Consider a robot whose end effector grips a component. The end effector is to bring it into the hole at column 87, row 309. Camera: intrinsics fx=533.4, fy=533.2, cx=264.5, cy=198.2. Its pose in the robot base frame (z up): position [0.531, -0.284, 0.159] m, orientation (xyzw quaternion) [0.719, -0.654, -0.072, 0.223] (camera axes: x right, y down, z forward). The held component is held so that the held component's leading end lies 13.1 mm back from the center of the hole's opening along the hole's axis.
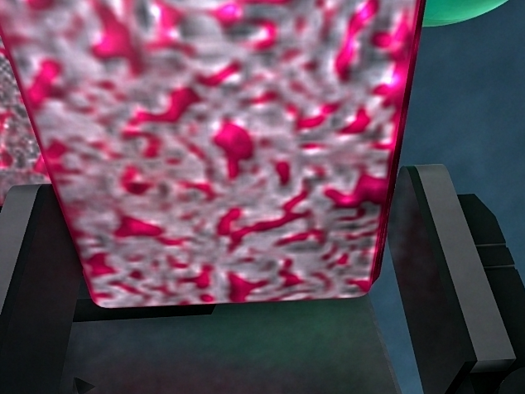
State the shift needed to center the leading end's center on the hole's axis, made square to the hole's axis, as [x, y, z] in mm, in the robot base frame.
[0.5, 34.0, -7.2]
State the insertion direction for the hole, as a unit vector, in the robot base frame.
[-0.93, -0.06, -0.36]
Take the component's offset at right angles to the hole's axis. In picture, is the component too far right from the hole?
Yes
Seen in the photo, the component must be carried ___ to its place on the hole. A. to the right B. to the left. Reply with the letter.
B
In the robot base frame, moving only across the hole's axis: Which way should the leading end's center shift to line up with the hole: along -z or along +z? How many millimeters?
7 mm -z
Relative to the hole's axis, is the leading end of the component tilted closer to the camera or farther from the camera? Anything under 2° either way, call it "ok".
closer
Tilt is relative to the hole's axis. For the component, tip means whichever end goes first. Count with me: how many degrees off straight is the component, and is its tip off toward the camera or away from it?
6.2 degrees, toward the camera.
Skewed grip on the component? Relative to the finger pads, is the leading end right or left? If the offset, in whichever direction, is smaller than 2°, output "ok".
ok
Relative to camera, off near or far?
Near
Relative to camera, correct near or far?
Far
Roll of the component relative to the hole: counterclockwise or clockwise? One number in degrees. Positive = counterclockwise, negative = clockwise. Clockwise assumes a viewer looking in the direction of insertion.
-6.5
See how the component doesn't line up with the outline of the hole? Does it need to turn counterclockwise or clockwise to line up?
counterclockwise
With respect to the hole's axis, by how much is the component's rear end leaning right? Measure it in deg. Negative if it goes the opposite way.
-8.0
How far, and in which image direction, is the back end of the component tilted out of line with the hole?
8.0° to the left
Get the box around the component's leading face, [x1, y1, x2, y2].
[105, 283, 371, 310]
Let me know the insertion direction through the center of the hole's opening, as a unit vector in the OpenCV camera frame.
[-0.13, 0.70, 0.70]
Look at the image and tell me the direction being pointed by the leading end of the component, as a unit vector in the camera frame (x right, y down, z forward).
[0.02, 0.76, 0.64]
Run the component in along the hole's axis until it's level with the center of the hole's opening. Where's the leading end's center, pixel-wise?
[235, 329]
